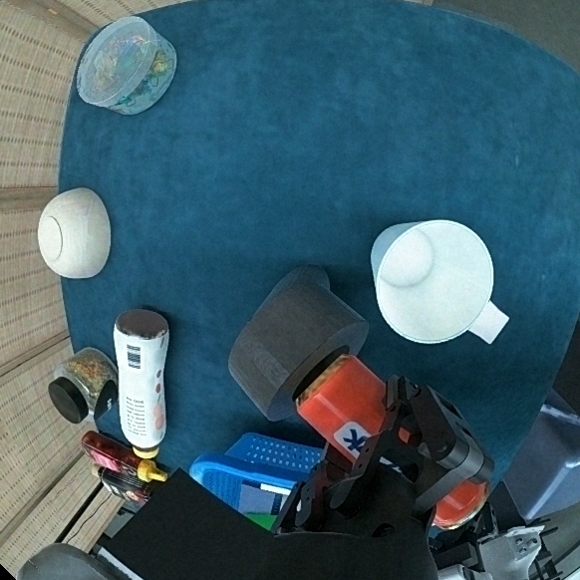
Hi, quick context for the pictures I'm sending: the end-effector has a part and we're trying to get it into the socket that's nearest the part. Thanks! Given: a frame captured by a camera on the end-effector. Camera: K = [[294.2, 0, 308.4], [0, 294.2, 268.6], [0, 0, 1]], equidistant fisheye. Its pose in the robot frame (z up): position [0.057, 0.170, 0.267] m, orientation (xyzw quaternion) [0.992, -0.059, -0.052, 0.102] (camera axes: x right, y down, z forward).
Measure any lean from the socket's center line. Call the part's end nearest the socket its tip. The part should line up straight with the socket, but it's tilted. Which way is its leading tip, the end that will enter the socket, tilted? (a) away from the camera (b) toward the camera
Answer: b

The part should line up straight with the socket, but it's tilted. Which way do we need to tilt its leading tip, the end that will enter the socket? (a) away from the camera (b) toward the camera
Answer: a

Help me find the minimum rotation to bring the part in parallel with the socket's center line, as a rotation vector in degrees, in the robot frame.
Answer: [-10, -7, 5]

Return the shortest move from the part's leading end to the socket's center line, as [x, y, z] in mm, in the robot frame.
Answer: [3.3, -12.0, -15.5]

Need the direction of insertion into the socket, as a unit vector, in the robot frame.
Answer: [-0.66, 0.51, -0.54]

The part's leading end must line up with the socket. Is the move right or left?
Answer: Right

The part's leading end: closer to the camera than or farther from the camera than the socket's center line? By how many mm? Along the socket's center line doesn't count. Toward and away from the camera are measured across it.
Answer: Unclear from this view: probably between 30.0 mm closer and 16.0 mm closer. A closer look or another angle would help.
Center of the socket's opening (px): [322, 374]
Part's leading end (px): [319, 377]
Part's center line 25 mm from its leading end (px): [345, 402]
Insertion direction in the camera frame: [-0.67, -0.54, 0.50]
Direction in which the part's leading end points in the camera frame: [-0.70, -0.64, 0.30]
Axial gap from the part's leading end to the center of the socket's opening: 5.1 mm
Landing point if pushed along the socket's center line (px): [314, 372]
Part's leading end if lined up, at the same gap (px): [326, 379]
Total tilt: 13 degrees
